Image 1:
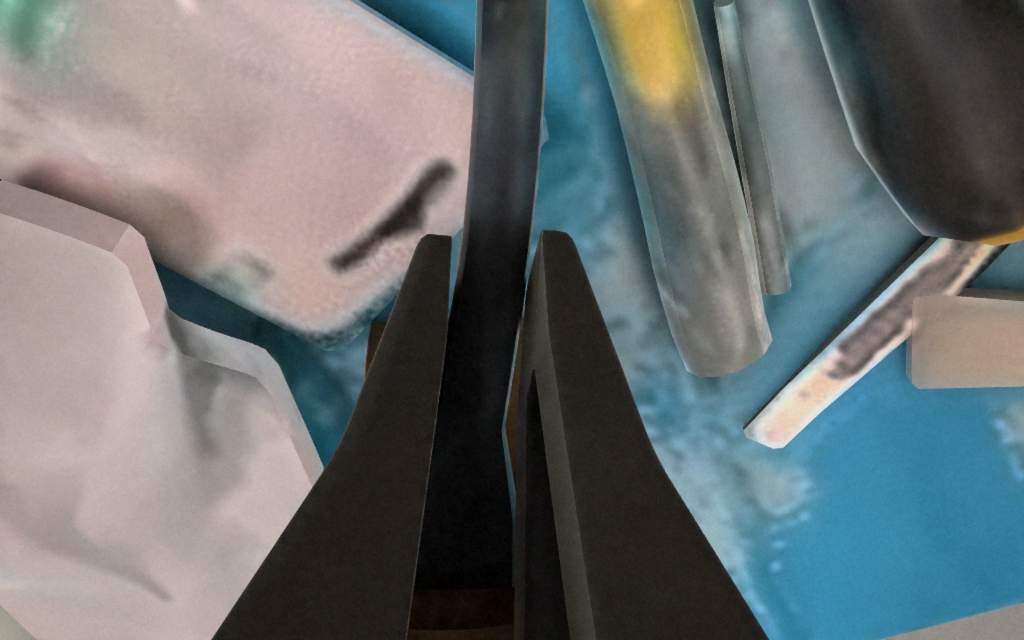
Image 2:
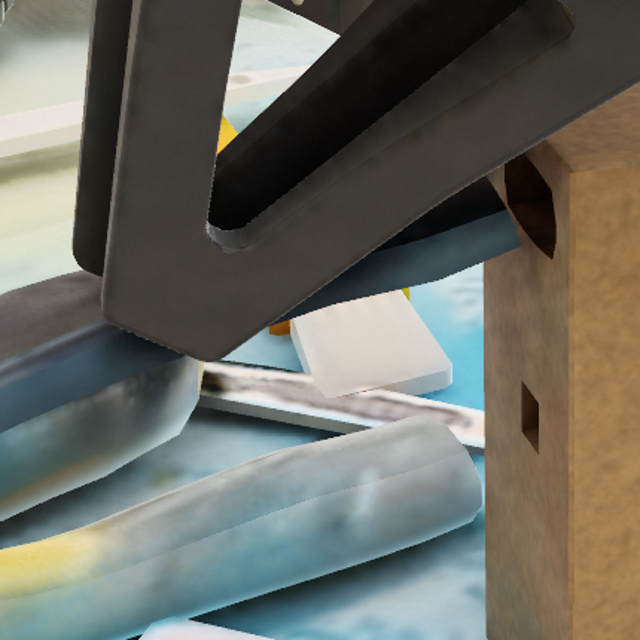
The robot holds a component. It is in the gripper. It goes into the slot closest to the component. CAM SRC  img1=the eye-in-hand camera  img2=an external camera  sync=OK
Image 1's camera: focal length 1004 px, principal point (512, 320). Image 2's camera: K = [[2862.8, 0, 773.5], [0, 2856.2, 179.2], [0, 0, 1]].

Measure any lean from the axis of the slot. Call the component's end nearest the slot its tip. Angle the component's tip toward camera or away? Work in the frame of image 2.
away

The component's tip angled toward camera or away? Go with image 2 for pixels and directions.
toward

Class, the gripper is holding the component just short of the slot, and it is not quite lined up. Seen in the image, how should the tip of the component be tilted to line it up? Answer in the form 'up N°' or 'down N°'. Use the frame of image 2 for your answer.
down 16°

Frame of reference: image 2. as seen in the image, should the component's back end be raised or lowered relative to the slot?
it should be raised.
